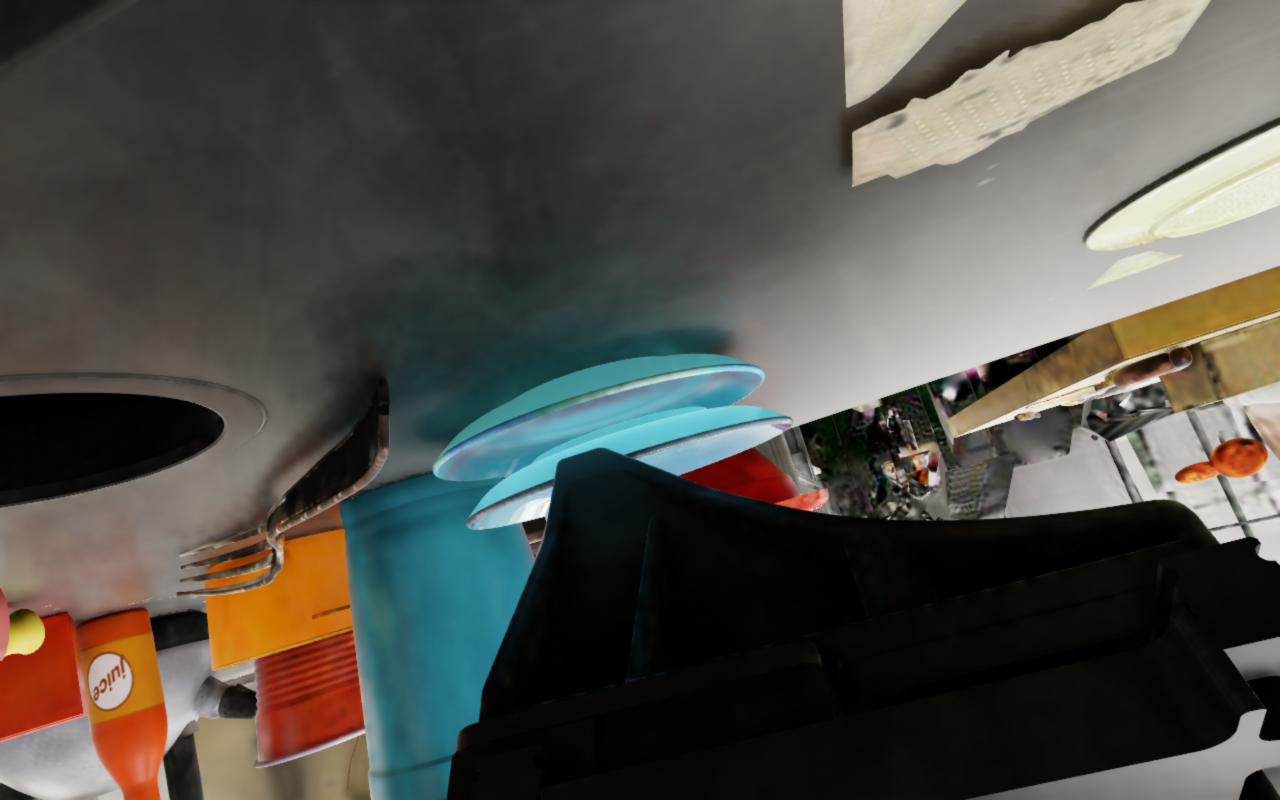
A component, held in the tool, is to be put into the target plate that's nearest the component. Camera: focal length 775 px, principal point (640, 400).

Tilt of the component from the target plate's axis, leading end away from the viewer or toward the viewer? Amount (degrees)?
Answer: 0.3° toward
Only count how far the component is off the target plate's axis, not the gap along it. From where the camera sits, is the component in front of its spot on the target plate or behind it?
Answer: behind
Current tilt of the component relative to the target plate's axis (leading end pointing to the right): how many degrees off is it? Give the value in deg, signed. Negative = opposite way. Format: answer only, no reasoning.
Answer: -0.9
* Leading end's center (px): (620, 437)
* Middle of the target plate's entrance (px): (603, 429)
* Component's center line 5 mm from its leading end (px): (625, 453)
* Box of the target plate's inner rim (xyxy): [441, 371, 755, 478]
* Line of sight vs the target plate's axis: 80.7°
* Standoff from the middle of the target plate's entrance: 3.0 mm
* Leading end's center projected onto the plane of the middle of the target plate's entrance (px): (617, 428)
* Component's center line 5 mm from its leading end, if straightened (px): (625, 453)
